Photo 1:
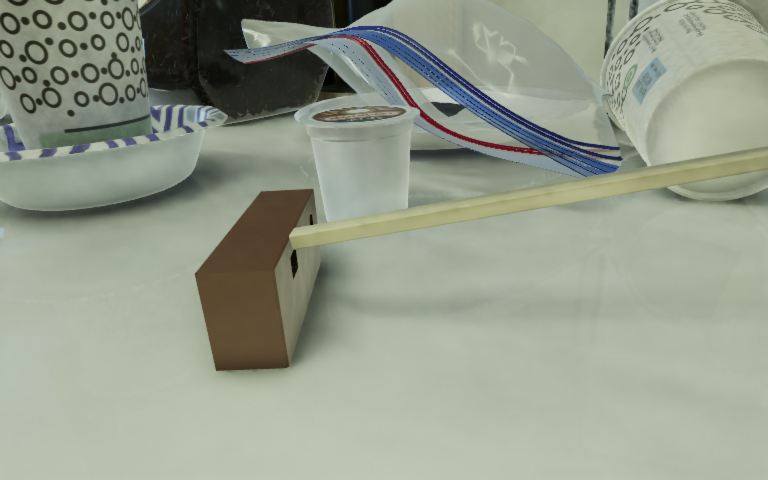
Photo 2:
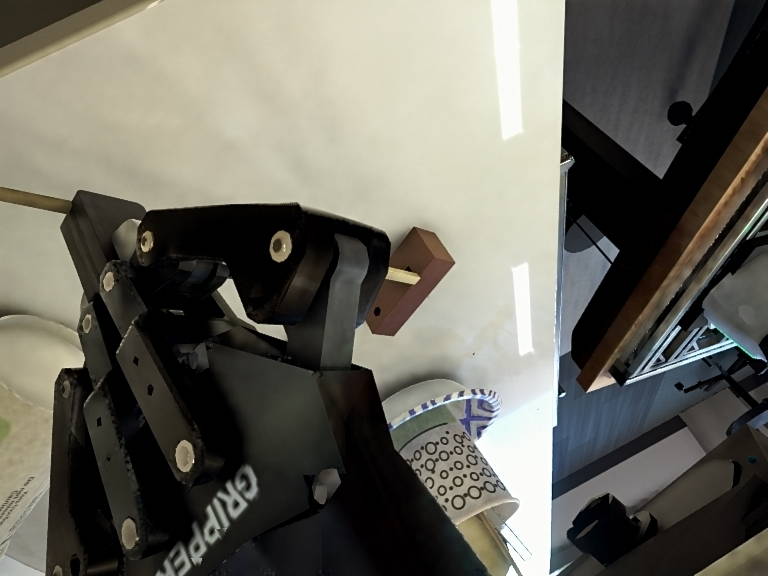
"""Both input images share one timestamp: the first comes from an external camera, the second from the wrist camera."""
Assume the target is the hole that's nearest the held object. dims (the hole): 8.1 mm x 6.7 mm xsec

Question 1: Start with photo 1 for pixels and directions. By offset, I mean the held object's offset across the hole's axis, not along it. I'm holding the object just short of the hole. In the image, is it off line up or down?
up

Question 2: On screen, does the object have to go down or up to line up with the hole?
Down

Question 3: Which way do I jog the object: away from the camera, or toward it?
away

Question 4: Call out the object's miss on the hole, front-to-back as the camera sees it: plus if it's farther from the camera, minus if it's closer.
-7 mm

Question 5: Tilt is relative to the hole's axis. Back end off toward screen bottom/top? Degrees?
Toward screen top, 6.4°

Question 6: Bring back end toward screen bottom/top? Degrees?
Toward screen bottom, 6.4°

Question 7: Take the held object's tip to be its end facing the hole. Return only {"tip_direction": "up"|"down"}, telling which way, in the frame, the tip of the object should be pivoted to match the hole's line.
{"tip_direction": "up"}

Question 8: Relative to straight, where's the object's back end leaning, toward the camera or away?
It's leaning toward the camera.

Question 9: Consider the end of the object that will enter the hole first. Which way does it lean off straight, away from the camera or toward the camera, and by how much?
Away from the camera, 9.9°

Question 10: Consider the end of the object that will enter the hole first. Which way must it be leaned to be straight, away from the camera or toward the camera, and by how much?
Toward the camera, 9.9°
